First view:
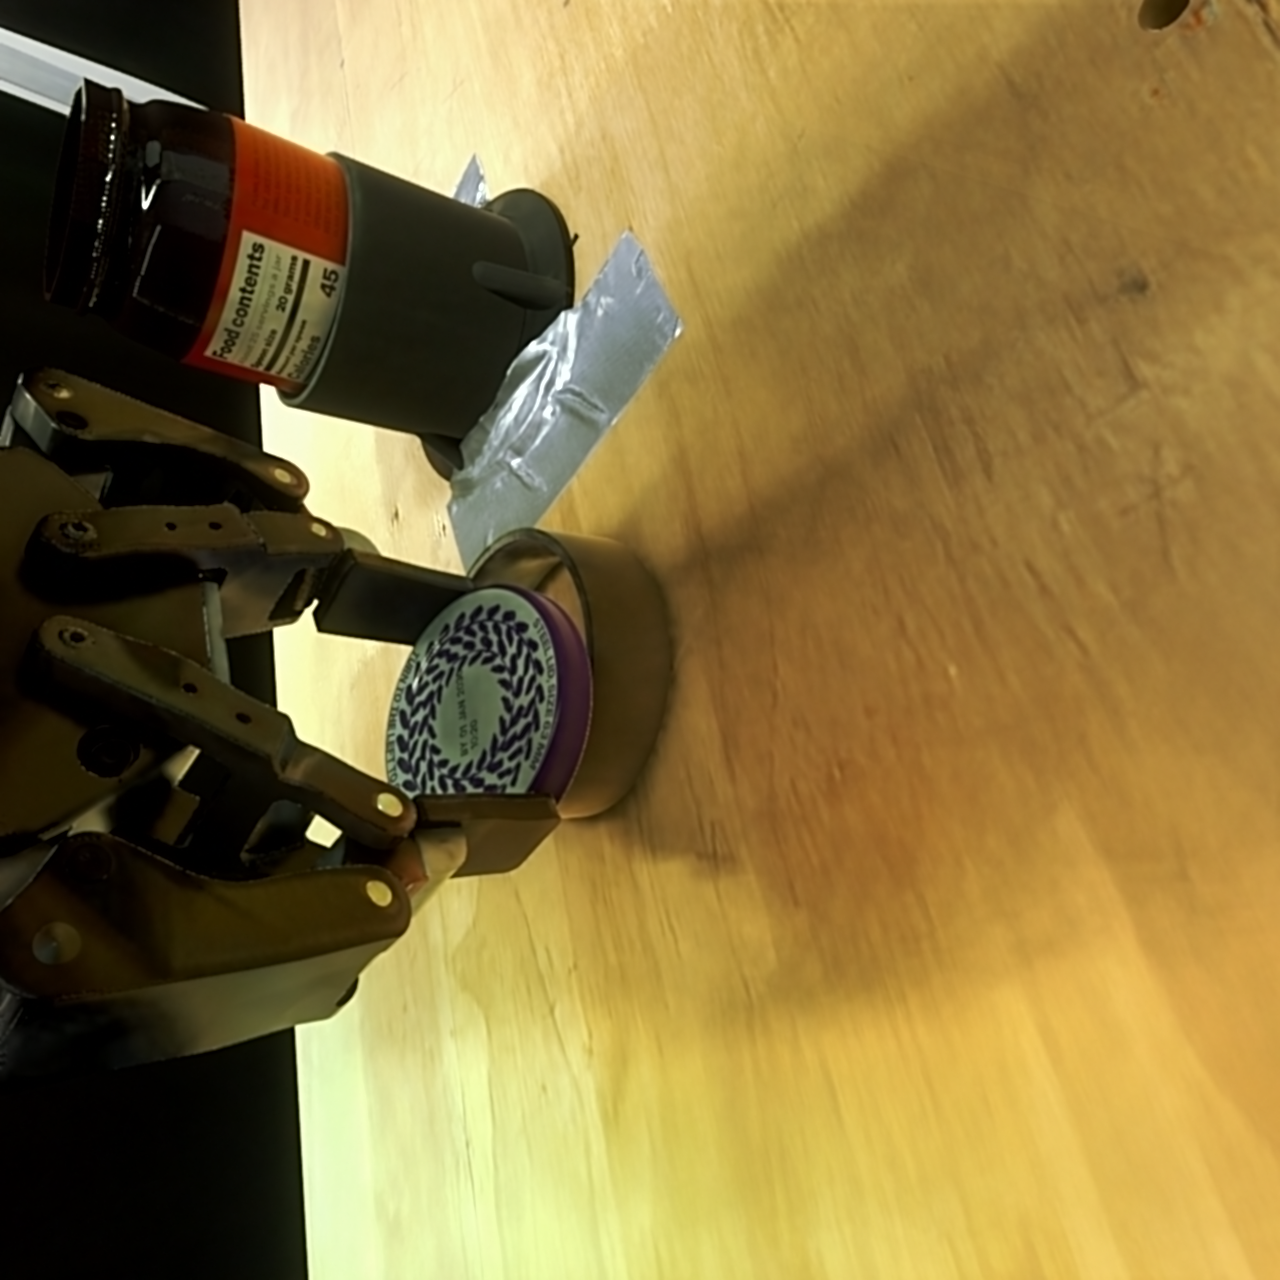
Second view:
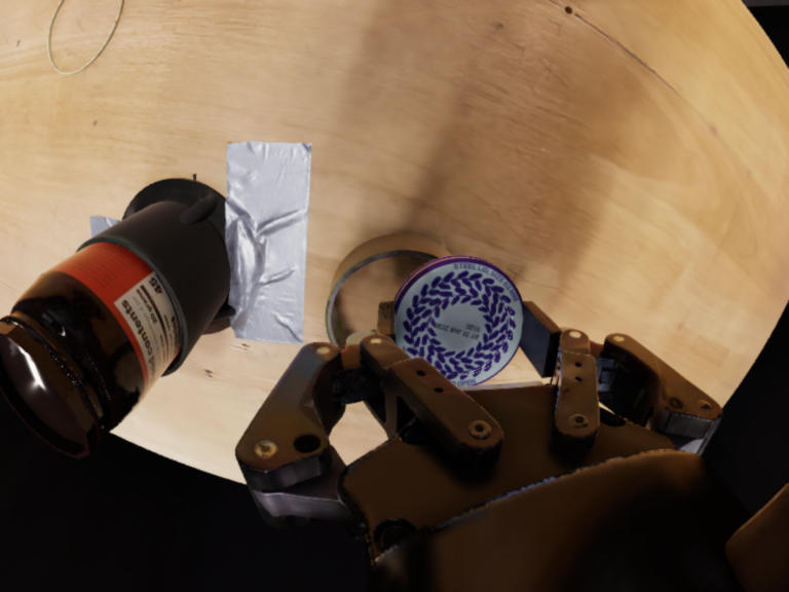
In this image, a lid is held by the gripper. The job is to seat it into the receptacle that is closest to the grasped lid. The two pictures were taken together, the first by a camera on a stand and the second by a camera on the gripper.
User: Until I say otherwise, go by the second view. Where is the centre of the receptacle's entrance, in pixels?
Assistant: x=401, y=323
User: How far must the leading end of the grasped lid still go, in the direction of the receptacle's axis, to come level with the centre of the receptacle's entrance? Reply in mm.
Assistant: 18.3 mm
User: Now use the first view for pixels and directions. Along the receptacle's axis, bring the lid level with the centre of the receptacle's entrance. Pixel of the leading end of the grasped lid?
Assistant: x=555, y=723
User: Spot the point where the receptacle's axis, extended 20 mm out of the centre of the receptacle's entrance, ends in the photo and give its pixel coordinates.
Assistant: x=442, y=669
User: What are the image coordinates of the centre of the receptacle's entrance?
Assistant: x=507, y=674
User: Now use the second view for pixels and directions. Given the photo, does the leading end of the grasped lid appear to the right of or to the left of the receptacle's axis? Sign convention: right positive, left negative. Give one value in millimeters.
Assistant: 28.2
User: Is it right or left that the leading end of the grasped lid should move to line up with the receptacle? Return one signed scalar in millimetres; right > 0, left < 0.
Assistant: -28.2
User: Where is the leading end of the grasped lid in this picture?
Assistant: x=457, y=322
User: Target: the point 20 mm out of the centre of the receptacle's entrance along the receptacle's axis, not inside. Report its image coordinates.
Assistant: x=403, y=344
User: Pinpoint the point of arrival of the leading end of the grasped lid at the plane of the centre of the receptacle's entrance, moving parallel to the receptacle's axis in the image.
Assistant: x=450, y=304
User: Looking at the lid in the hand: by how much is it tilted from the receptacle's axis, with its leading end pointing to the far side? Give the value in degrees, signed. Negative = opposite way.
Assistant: 12
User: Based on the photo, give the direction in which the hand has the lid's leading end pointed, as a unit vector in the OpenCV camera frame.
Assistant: [-0.02, -0.24, 0.97]
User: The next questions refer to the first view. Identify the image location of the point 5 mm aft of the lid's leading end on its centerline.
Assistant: x=478, y=716
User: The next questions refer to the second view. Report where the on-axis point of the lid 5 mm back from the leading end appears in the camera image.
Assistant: x=459, y=325
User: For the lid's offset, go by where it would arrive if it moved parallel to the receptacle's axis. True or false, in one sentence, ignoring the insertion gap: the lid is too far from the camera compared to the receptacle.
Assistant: False, it is not too far from the camera.
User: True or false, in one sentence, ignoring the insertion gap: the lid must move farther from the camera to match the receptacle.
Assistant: True, it must move farther from the camera.
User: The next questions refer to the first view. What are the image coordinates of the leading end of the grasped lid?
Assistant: x=494, y=720
